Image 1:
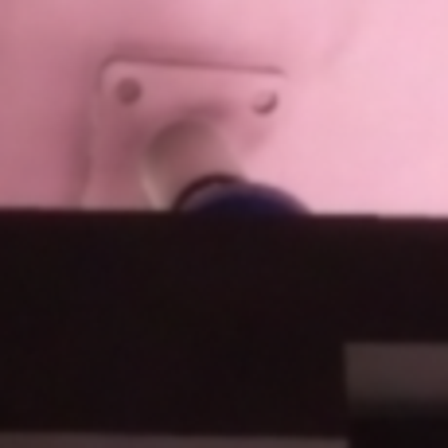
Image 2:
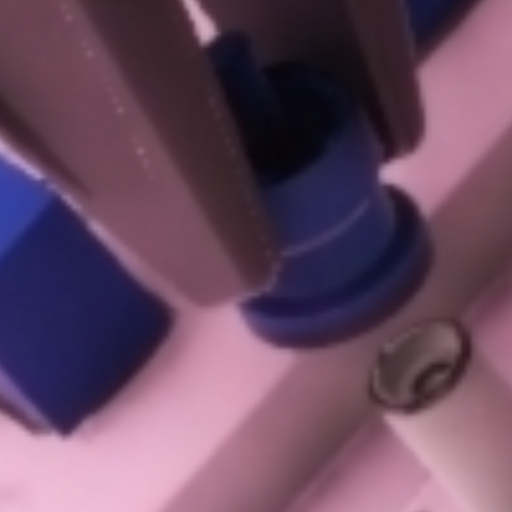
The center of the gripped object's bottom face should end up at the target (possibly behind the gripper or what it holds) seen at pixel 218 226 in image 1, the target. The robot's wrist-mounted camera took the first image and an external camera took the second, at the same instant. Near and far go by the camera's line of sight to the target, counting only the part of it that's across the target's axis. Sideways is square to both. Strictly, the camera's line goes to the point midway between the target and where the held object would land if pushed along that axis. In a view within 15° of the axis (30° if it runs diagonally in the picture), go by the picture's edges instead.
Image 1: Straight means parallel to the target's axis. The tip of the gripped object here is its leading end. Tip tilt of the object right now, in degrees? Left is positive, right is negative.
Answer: -8°
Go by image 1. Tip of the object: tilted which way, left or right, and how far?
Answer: 8° to the right
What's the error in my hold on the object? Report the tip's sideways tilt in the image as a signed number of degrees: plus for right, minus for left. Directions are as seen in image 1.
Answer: 8°
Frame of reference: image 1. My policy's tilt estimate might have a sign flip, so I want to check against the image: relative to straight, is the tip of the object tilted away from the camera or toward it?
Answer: The tip is tilted away from the camera.
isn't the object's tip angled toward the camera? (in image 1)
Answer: no
